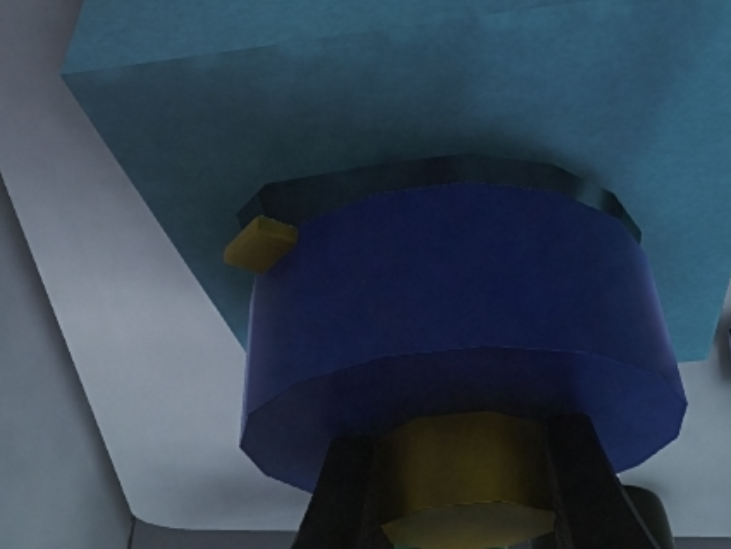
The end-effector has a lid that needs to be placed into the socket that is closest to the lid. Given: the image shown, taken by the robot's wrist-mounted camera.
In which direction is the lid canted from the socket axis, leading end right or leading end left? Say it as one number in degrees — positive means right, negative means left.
-1

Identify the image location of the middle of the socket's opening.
[449, 273]

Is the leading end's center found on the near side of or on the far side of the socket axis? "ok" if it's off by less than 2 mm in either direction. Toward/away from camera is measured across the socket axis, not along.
Near side

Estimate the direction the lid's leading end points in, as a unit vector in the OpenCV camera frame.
[-0.03, -0.77, 0.63]

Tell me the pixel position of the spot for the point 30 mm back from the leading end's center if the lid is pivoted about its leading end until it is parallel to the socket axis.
[460, 464]

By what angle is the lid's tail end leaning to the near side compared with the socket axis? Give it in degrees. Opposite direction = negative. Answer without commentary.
-1

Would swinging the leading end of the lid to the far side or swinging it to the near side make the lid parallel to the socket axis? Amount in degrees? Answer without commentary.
Far side, 1°

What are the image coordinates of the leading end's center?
[448, 296]

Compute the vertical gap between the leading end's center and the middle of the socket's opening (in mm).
8.0 mm
